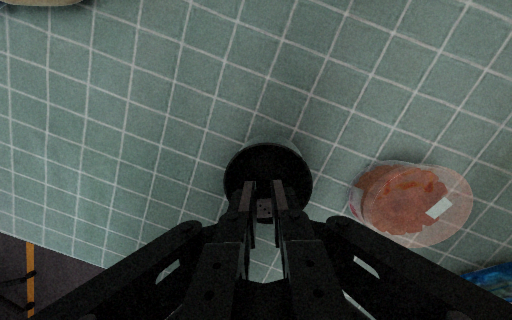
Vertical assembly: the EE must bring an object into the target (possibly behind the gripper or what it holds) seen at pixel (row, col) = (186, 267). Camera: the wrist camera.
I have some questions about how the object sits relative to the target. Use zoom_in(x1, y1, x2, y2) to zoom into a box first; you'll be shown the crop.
zoom_in(160, 90, 340, 270)
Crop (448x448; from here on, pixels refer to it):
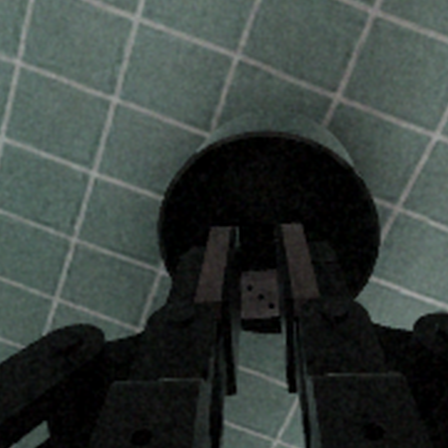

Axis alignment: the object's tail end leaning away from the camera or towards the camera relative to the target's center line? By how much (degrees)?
Towards, 24 degrees

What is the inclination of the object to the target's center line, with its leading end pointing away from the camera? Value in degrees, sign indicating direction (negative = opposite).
24

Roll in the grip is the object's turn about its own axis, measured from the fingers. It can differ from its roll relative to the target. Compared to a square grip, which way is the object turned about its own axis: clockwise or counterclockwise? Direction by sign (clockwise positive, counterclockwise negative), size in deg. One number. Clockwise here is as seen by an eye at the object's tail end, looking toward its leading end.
-4
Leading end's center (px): (260,290)
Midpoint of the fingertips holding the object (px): (258,271)
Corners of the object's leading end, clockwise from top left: (238,272), (278,268), (283,308), (242,313)
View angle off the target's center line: 26 degrees
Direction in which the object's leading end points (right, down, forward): [0.04, 0.09, 0.99]
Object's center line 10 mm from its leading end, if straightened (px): (258,310)
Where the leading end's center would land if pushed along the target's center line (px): (266,238)
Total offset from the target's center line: 0.3 mm
